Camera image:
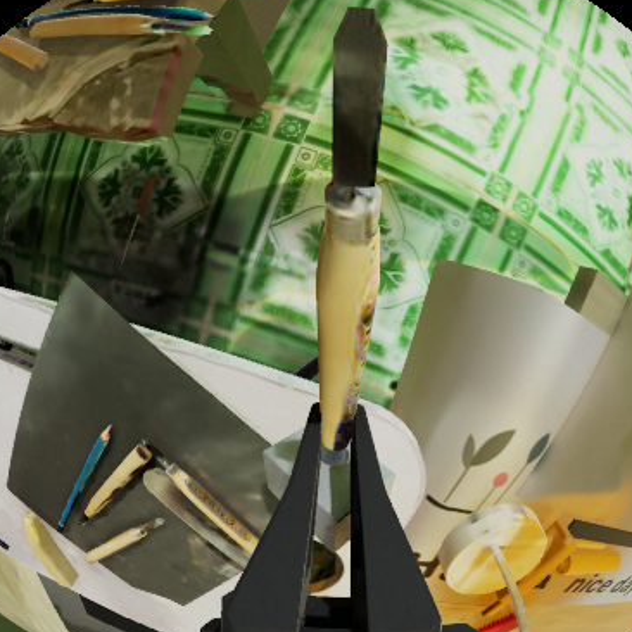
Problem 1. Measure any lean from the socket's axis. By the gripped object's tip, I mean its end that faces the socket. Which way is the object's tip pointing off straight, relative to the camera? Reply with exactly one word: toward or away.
away
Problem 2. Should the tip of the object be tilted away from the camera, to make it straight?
No
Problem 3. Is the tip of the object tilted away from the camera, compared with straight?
Yes
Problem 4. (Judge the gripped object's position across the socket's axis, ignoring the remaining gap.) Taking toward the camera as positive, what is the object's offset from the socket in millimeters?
3 mm
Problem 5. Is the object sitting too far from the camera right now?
No
